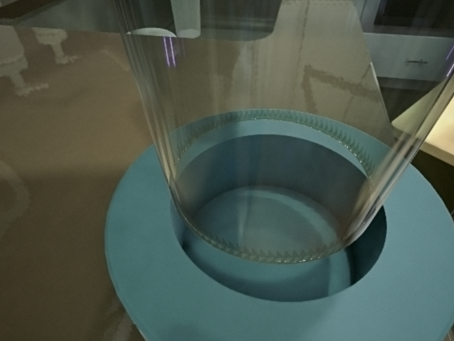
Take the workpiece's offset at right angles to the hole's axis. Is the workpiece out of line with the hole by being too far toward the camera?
No
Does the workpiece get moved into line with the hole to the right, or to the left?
right
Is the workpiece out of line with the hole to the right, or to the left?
left
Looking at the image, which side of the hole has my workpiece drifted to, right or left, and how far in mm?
Left, 2.7 mm
